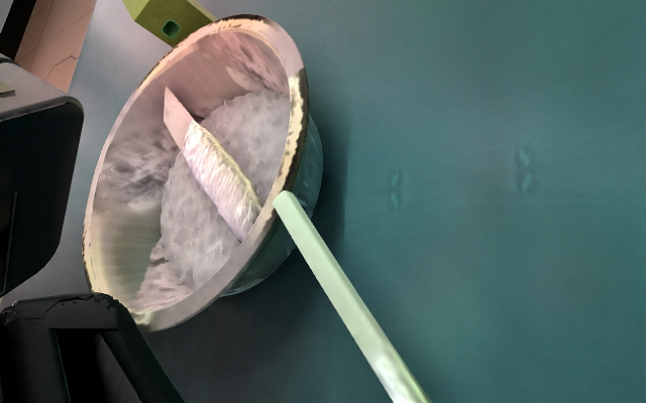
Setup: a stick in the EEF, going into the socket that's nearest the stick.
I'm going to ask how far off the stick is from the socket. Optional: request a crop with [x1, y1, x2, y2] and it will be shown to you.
[30, 0, 430, 400]
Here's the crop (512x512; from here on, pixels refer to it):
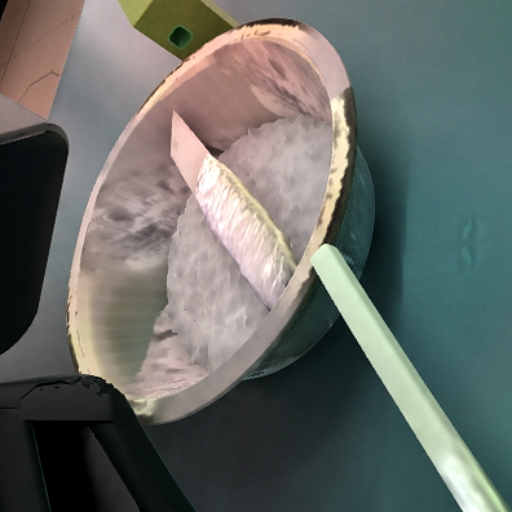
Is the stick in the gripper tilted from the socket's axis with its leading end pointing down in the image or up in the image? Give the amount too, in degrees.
0°
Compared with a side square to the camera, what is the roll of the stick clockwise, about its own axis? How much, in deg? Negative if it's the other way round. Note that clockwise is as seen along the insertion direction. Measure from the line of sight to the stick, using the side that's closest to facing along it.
-22
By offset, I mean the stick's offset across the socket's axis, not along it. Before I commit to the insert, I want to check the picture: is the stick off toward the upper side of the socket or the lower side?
It's off toward the upper side in the picture.
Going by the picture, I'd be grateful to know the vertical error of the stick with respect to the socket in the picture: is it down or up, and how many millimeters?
Up, 5.7 mm
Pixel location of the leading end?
(323, 253)
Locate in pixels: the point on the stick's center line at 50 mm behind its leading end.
(437, 423)
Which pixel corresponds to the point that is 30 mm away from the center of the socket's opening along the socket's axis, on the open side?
(201, 69)
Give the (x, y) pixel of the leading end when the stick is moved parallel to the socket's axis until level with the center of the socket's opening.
(171, 24)
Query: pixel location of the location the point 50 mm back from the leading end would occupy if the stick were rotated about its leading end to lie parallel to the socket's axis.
(436, 424)
